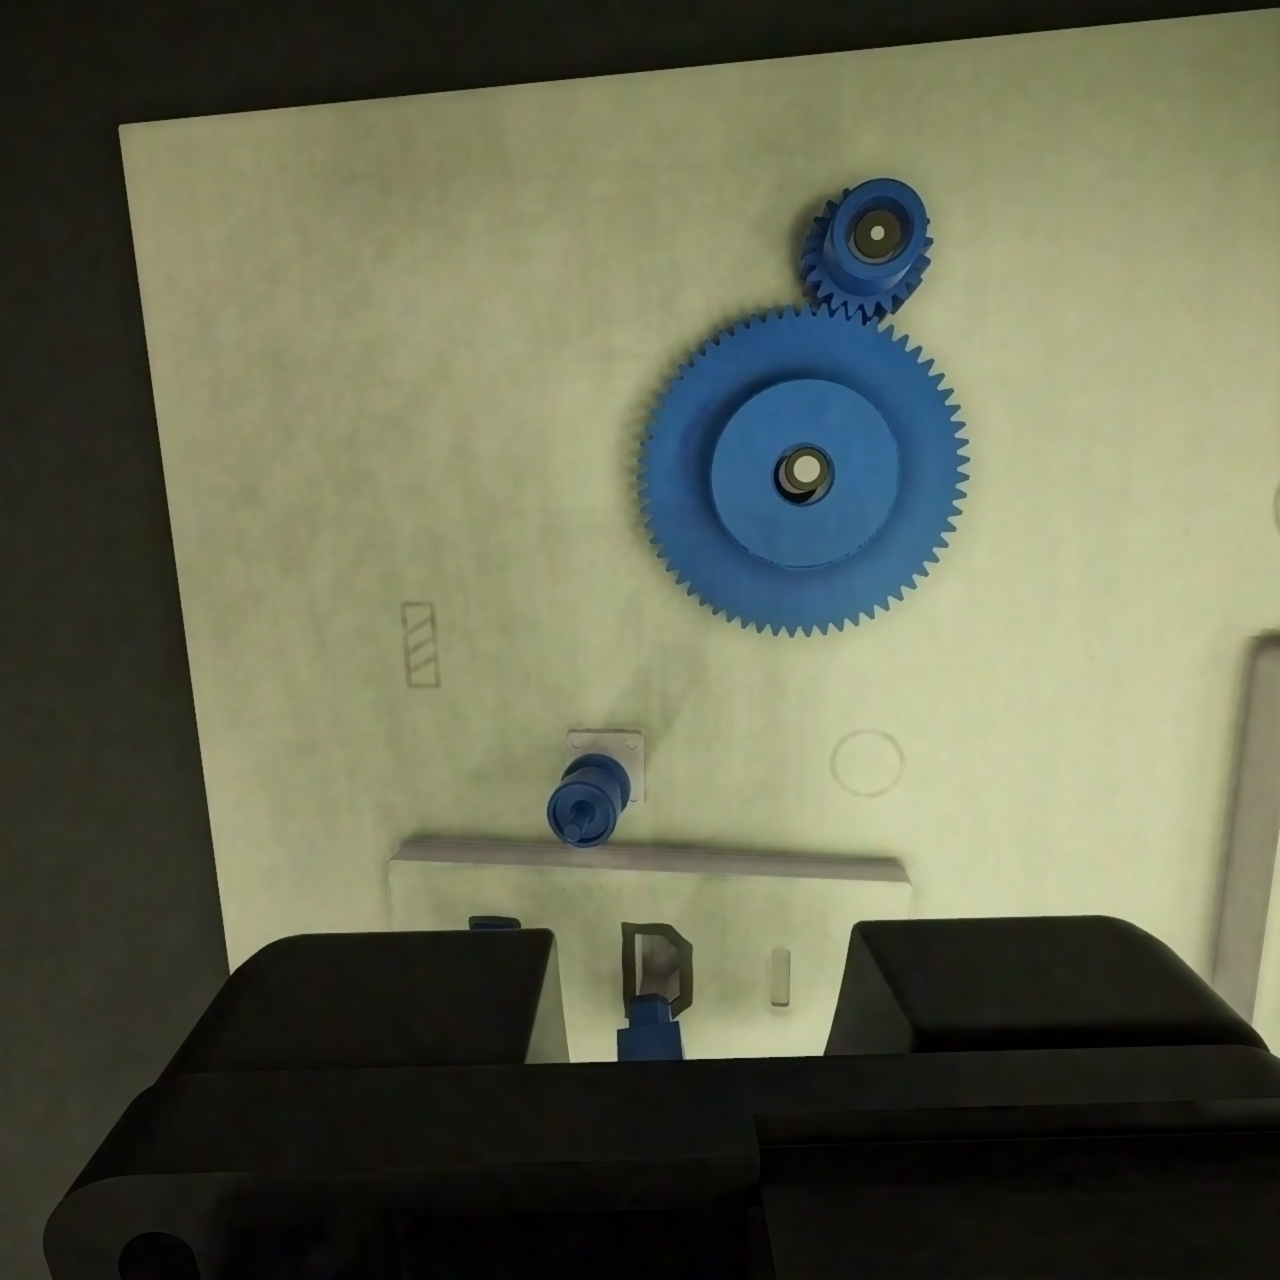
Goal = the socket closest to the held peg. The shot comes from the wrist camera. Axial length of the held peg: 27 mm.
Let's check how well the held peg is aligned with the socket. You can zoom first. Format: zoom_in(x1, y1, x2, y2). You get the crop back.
zoom_in(530, 900, 760, 1130)
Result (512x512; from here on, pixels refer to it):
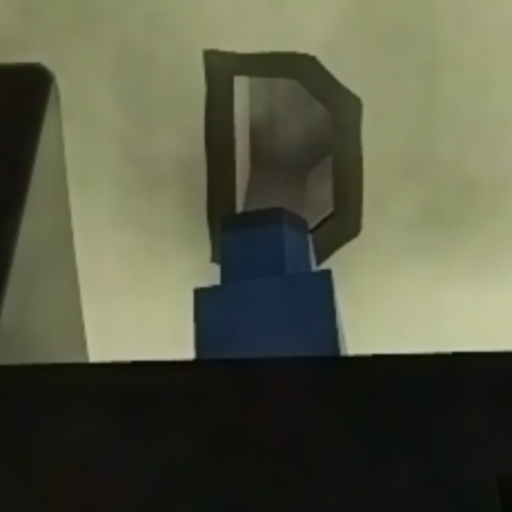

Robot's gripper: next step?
Swing the held peg's tail end 10 degrees left and 6 degrees towards the camera, pivoting on its leading end. Shift the held peg 1 mm left and 6 mm towards the camera. Then slide it straight in.

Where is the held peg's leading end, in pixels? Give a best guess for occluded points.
[276, 278]

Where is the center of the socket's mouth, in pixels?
[283, 162]

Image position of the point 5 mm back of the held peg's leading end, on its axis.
[278, 321]

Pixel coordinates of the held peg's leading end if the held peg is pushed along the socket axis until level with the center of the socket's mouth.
[286, 213]
